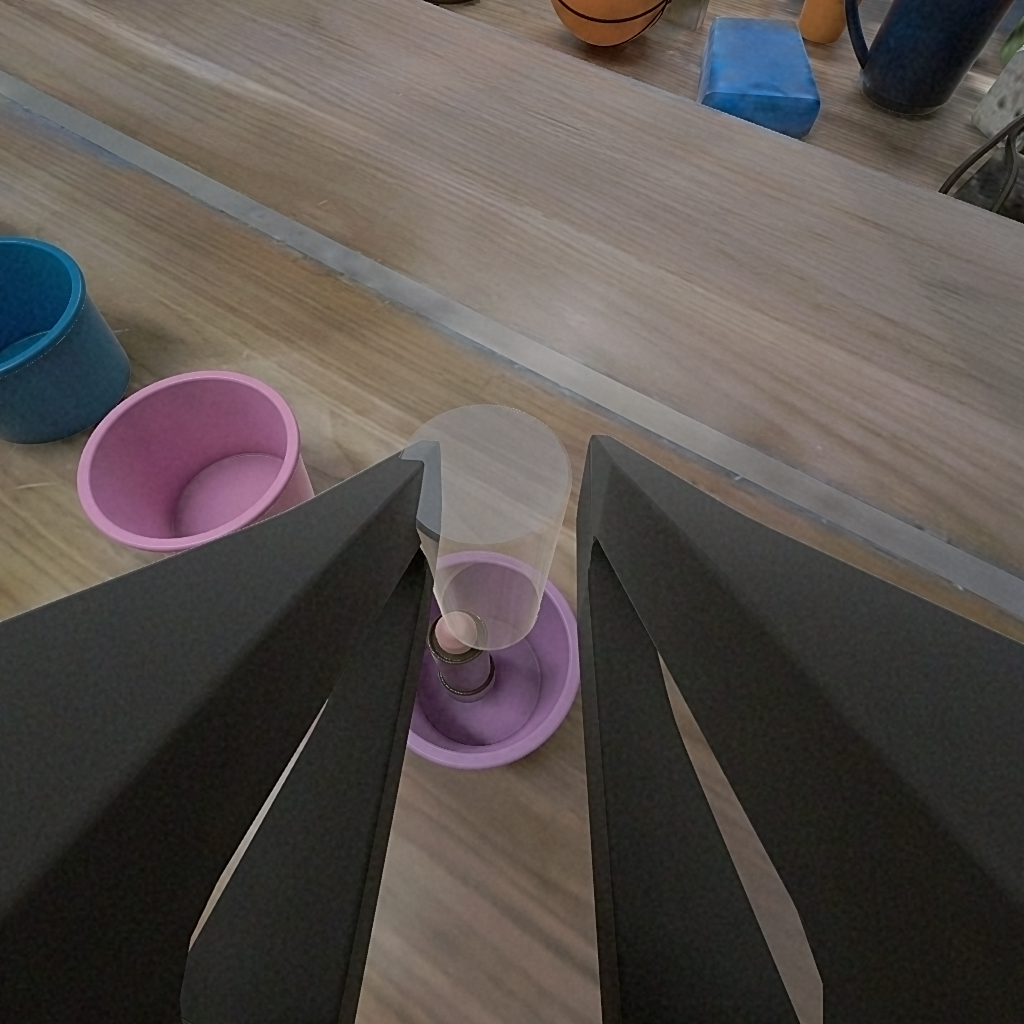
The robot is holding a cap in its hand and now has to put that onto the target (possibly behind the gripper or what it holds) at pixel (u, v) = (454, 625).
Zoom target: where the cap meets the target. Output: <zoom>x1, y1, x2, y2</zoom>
<zoom>430, 540, 610, 720</zoom>
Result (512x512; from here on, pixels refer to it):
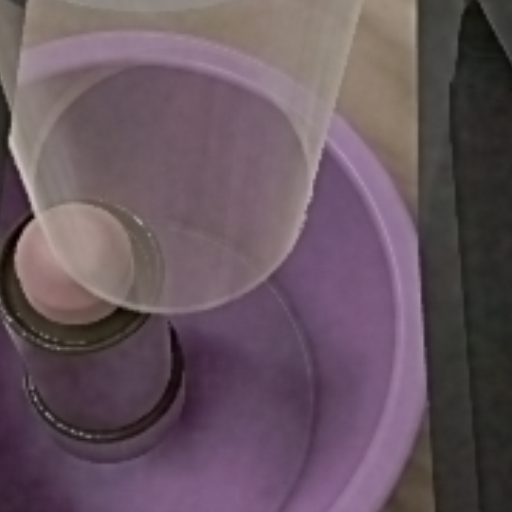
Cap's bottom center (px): (172, 182)
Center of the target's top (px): (70, 243)
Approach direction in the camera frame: [-0.03, 0.45, 0.89]
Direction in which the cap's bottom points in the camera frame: [-0.04, 0.41, 0.91]

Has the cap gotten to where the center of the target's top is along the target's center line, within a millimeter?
No
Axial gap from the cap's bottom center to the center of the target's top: 24.8 mm
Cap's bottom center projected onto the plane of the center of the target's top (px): (172, 269)
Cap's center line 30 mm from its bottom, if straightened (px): (171, 21)

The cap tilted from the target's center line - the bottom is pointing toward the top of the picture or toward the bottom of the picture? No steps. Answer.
Up

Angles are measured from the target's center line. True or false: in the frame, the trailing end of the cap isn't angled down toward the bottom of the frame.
False

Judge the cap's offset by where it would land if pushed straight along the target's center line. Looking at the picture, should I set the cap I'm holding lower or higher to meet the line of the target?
higher

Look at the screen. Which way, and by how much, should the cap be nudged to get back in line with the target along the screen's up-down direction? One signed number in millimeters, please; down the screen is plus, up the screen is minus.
-2.2 mm

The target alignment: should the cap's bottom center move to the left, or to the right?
Left

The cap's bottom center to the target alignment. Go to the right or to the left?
Left

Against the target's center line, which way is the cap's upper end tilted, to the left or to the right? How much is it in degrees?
0°
